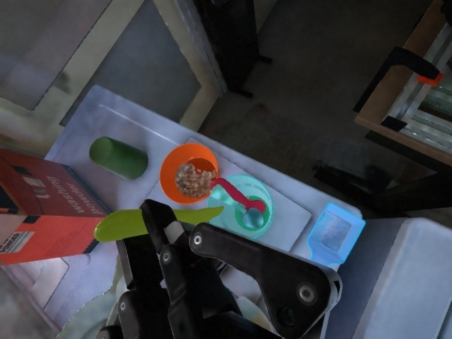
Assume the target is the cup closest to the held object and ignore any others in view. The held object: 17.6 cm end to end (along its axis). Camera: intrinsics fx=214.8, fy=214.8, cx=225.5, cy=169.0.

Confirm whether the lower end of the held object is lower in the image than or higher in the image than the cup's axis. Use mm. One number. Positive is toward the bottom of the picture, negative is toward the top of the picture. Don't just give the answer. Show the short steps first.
Leading end at (221, 211), cup at (238, 207)
Gap along the axis ≈ 7.1 mm
Pushed straight in, it lands at (223, 211)
Its miss has a component of 4.3 px toward the bottom of the picture
Scale that way ≈ 0.79 px/mm
Offset = 4.3 / 0.79 = 5.4 mm
Answer: +5.4

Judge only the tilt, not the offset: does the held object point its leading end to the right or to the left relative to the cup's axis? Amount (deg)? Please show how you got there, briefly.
Leading end at (221, 211)
50 mm back along its center line: (205, 213)
If it were straight, that would be at (209, 208)
The difference has a component of 4.1 px to the left
At about 0.9 px/mm, that's 4.1 / 0.9 = 4.6 mm
Its rear end leans asin(4.6 / 50) = 5° that way, so its leading end points to the right
Answer: right, 5 degrees

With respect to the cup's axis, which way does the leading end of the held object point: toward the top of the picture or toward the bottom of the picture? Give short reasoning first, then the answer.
Leading end at (221, 211)
50 mm back along its center line: (205, 213)
If it were straight, that would be at (209, 208)
The difference has a component of 4.4 px toward the bottom of the picture
At about 0.97 px/mm, that's 4.4 / 0.97 = 4.5 mm
Its rear end leans asin(4.5 / 50) = 5° that way, so its leading end points toward the top of the picture
Answer: up
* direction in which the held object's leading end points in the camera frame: [0.33, 0.15, 0.93]
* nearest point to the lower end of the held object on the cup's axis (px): (237, 206)
